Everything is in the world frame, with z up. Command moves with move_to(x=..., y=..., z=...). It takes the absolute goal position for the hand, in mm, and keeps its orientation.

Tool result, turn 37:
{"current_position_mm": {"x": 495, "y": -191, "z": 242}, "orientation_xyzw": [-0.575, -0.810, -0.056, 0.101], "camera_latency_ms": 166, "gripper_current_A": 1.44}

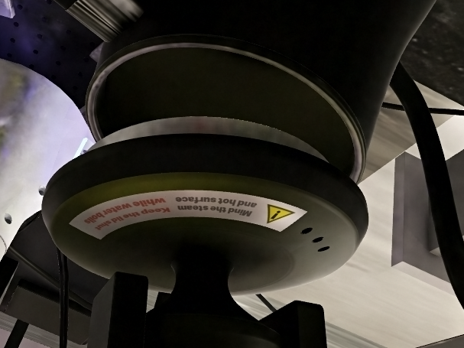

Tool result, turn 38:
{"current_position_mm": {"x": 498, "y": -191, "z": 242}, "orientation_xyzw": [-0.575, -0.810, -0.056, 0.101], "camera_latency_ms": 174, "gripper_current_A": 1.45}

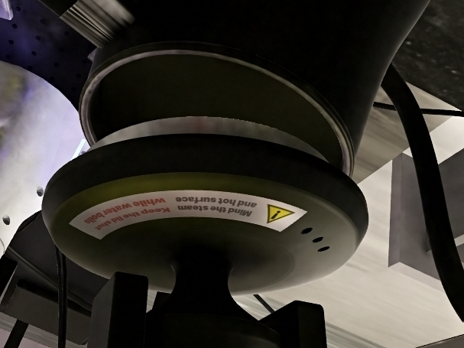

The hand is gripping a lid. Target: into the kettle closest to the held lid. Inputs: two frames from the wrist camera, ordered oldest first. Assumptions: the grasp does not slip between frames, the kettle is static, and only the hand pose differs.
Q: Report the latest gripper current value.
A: 1.45 A
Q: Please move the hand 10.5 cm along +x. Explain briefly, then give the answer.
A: Now at {"x": 498, "y": -191, "z": 242}
Move by {"x": 105, "y": 0, "z": 0}
x: 498 + 105 = 603
y: -191 + 0 = -191
z: 242 + 0 = 242
=> move_to(x=603, y=-191, z=242)
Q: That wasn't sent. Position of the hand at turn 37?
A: {"x": 495, "y": -191, "z": 242}
